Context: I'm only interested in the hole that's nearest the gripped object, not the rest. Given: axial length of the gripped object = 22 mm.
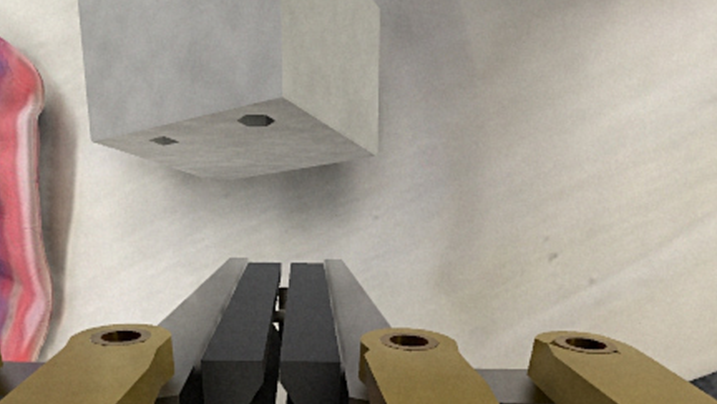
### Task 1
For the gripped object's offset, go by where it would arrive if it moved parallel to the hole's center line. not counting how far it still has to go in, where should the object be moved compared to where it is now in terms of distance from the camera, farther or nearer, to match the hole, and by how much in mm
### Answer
nearer, 1.9 mm

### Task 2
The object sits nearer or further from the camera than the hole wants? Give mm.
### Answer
Further, 1.9 mm.

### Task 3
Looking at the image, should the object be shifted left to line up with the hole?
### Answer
Yes
